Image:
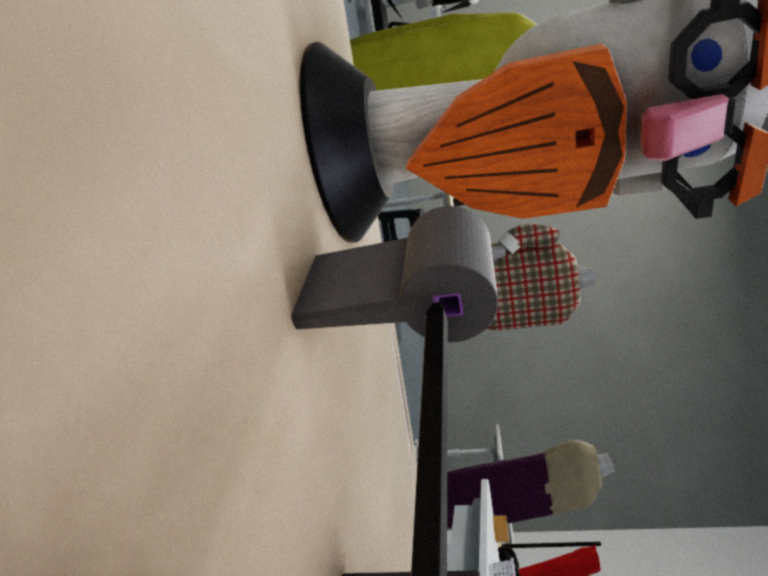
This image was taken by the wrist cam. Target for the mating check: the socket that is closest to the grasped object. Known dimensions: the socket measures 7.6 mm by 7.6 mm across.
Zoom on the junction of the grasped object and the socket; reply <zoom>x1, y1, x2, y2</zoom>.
<zoom>390, 270, 490, 370</zoom>
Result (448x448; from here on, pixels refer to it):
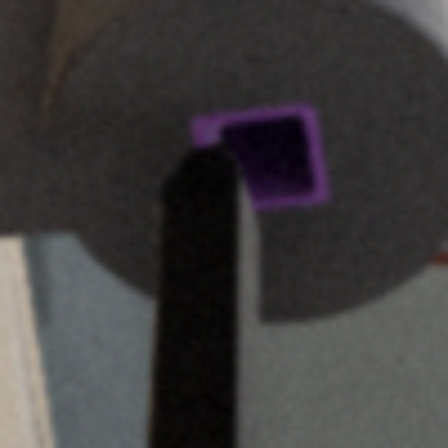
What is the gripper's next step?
Turn the grasped object 5.7° clockwise, as seen from its tail end. Shift the grasped object 3.7 mm right and 1.6 mm farther from the camera. Then push it straight in.
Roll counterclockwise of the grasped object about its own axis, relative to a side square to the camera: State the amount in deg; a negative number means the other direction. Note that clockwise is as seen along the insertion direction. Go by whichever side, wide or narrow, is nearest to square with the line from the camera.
16.4
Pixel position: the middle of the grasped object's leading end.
[211, 158]
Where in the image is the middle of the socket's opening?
[260, 160]
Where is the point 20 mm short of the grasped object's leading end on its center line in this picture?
[206, 336]
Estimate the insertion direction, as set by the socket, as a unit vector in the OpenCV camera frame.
[0.10, -0.57, 0.82]
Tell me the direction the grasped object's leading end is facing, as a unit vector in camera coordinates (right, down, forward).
[0.10, -0.59, 0.80]
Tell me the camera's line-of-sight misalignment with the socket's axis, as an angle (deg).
36.5
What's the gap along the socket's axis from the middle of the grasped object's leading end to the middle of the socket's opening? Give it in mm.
2.1 mm
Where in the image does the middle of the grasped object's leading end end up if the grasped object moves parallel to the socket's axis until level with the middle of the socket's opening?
[212, 141]
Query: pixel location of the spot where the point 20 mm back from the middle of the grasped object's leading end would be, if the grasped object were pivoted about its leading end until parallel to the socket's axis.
[206, 331]
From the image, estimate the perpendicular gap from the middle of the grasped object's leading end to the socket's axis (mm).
4.1
